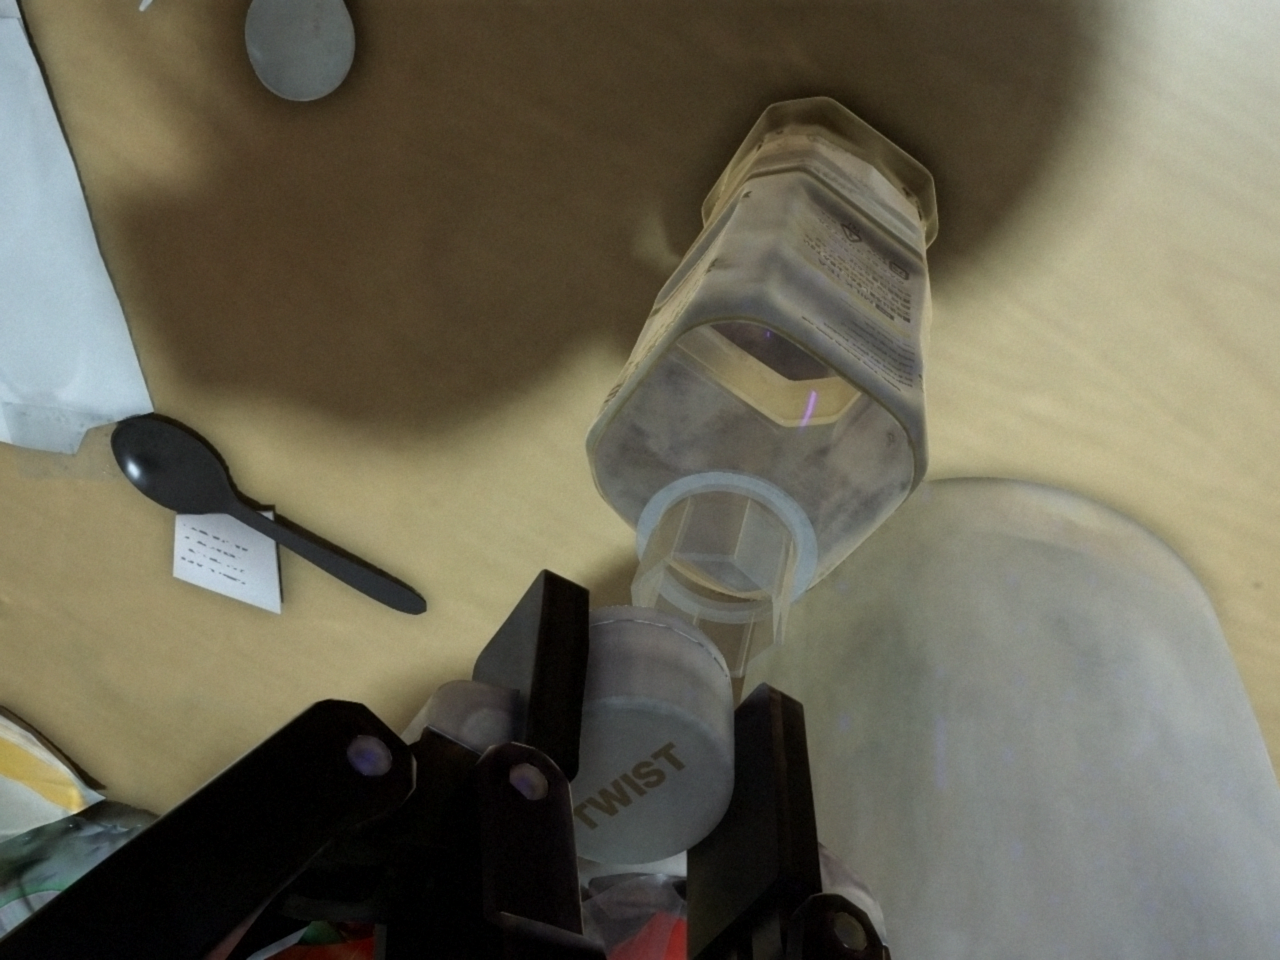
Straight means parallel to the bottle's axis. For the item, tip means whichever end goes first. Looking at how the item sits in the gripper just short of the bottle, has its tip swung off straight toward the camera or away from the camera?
Its tip has swung 6° away from the camera.

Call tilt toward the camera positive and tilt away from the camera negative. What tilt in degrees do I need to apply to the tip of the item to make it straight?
+6°

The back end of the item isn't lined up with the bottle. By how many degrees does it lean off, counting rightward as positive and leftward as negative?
+12°

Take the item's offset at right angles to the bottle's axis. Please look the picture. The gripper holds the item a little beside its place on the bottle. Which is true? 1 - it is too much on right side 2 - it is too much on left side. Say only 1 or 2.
2

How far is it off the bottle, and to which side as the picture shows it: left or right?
8.6 mm to the left

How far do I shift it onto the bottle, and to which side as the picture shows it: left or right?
8.6 mm to the right
